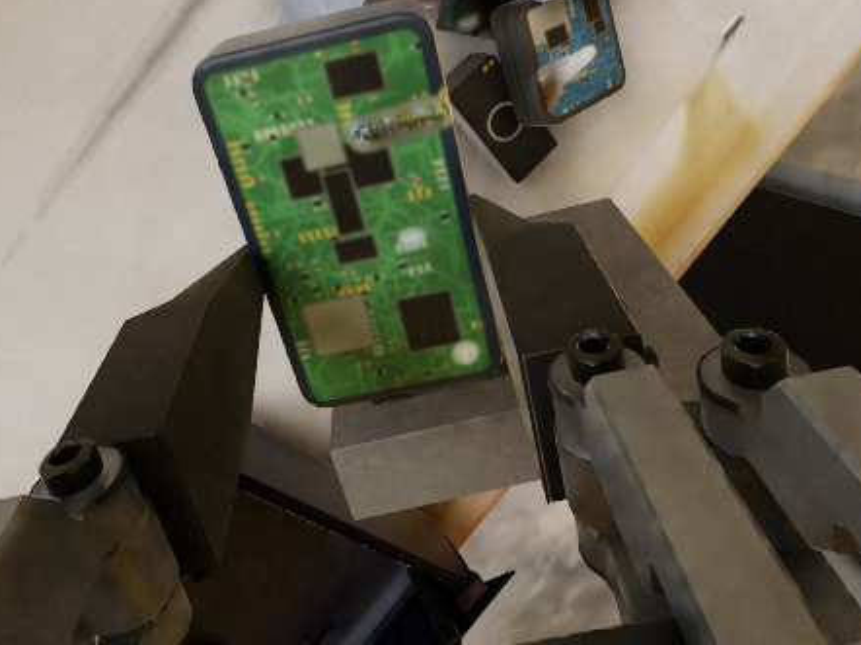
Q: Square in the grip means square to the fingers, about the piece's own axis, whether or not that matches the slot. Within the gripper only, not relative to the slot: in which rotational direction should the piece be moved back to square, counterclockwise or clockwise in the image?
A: Counterclockwise
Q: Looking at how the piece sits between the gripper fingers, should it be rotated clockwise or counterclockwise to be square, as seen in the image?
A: Counterclockwise
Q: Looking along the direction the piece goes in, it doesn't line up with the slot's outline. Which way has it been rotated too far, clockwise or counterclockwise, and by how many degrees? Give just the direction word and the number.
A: clockwise 2
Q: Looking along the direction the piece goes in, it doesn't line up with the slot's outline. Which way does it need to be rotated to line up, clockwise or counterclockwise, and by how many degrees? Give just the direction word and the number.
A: counterclockwise 2
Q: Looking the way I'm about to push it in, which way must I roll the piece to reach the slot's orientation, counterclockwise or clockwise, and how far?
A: Counterclockwise, 2°.
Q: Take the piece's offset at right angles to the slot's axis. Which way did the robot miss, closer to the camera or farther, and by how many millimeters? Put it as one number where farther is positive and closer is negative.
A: -24.9 mm
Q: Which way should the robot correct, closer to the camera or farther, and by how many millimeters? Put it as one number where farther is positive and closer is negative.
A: +24.9 mm
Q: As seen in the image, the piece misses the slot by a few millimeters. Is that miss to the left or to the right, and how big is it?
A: To the left, 10.3 mm
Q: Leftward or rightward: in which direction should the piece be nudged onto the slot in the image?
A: Rightward
